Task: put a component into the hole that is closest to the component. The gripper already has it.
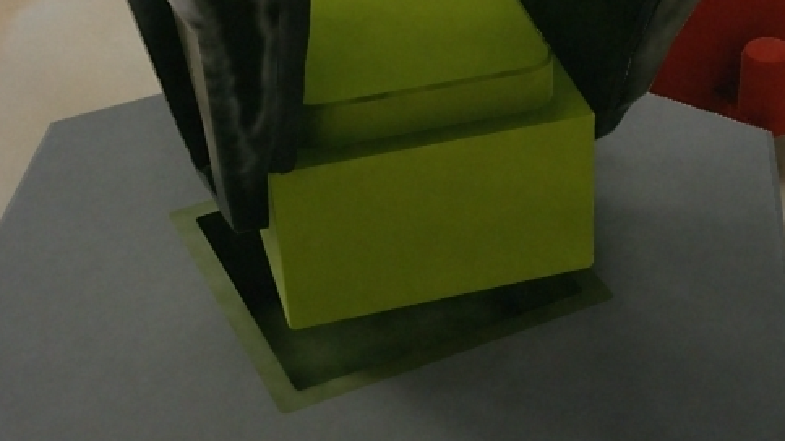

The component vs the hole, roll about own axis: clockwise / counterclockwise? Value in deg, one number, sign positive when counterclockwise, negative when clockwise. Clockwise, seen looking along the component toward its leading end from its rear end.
-10
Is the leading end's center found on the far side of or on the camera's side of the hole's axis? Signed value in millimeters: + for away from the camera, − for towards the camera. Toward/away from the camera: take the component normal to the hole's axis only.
1.2
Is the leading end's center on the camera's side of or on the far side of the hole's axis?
far side
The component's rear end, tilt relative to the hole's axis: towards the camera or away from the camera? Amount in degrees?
1° away
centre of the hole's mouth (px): (383, 253)
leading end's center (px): (407, 212)
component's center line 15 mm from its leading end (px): (398, 94)
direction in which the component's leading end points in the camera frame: [0.00, 0.80, 0.60]
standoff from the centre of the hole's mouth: 4.5 mm
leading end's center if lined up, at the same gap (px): (380, 221)
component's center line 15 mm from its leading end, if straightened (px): (398, 95)
